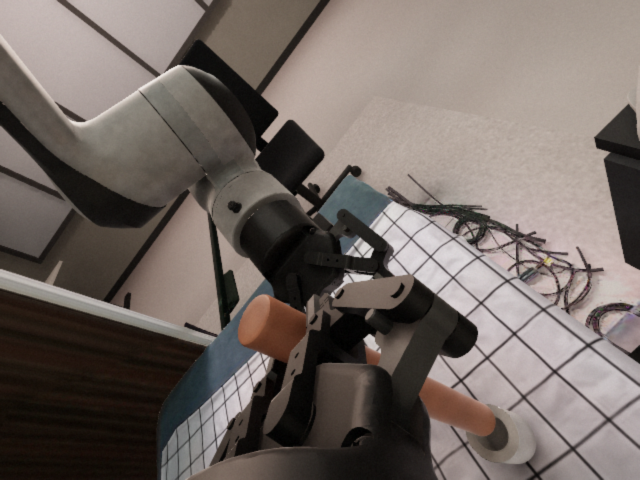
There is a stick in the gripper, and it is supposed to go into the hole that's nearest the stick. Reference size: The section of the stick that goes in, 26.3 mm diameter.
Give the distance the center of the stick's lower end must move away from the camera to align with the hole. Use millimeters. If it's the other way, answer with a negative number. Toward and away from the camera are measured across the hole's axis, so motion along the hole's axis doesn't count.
-7.2
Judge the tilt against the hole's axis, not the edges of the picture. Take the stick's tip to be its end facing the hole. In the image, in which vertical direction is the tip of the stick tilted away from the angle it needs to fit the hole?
Down
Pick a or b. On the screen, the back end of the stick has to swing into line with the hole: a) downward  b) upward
a
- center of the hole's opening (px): [490, 432]
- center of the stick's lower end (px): [480, 419]
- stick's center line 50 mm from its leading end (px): [452, 407]
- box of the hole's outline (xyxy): [473, 414, 508, 451]
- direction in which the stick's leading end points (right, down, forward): [0.70, 0.49, 0.52]
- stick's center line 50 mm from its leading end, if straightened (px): [457, 413]
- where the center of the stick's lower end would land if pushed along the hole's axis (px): [481, 419]
